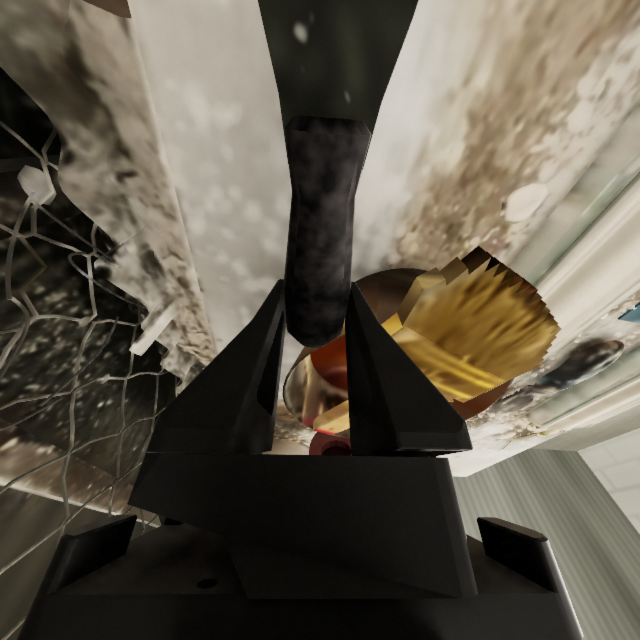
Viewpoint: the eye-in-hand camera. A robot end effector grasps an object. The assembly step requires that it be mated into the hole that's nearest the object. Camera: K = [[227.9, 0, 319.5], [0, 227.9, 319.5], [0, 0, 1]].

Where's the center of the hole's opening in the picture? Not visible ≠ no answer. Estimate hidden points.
(335, 451)
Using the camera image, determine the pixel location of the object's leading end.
(313, 341)
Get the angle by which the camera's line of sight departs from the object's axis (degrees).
38.5 degrees
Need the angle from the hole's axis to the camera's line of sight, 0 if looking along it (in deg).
17.3 degrees
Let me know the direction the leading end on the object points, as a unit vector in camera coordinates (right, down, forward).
[-0.07, 0.69, 0.72]
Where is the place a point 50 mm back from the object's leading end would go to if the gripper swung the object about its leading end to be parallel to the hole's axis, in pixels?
(305, 267)
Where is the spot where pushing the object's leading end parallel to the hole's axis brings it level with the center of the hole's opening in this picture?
(325, 449)
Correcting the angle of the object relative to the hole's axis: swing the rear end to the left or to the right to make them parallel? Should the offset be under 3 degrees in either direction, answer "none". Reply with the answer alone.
left
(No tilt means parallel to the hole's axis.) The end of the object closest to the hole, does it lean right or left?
It leans left.
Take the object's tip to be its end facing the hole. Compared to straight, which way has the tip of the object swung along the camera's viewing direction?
Away from the camera
